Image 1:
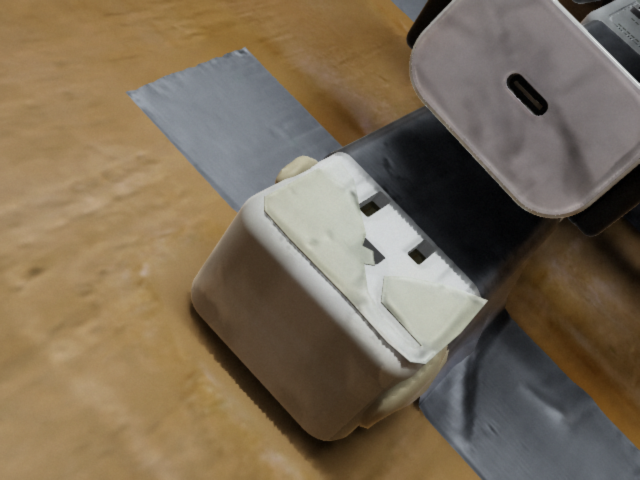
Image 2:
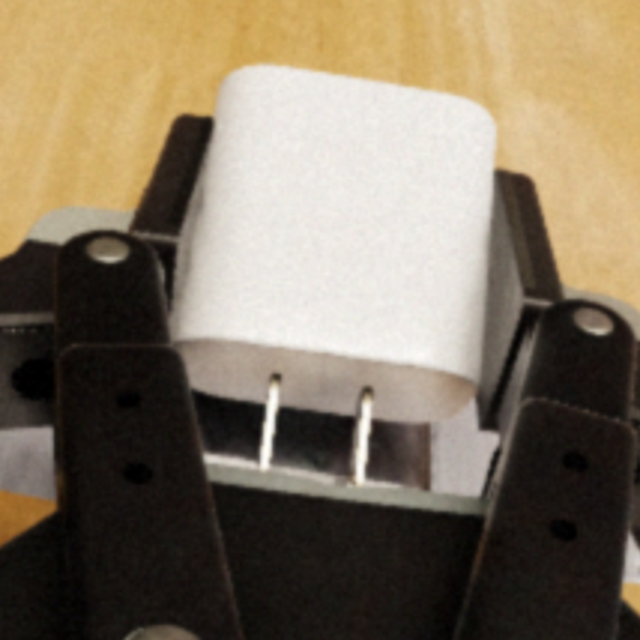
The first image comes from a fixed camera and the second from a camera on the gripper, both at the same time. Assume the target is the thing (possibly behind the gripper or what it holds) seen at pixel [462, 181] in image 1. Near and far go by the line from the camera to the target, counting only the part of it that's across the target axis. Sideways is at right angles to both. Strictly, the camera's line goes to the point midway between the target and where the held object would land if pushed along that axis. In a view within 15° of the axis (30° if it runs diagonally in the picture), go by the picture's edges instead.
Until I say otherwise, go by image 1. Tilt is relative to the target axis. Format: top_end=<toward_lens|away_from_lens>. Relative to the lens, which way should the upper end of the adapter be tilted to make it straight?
top_end=toward_lens

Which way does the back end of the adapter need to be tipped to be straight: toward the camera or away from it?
The back end needs to be tipped toward the camera.

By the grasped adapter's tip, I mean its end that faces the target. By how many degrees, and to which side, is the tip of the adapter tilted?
5° to the left

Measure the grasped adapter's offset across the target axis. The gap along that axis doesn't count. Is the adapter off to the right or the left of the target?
It's off to the left.

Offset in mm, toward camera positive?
4 mm
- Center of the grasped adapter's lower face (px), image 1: [486, 148]
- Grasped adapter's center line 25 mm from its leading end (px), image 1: [584, 57]
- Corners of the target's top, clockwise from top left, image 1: [339, 148], [446, 95], [566, 210], [484, 293]
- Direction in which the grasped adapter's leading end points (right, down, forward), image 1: [-0.67, 0.66, 0.35]
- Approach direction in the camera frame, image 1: [-0.48, 0.61, 0.63]
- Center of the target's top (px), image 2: [310, 347]
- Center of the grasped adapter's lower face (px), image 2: [327, 284]
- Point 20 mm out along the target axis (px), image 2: [334, 265]
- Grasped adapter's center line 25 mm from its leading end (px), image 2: [347, 216]
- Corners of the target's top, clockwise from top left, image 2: [210, 223], [425, 261], [427, 489], [170, 450]
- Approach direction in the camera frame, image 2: [-0.23, 0.65, 0.73]
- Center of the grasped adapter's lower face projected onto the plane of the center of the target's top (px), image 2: [314, 329]
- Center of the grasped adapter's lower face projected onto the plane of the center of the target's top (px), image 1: [453, 185]
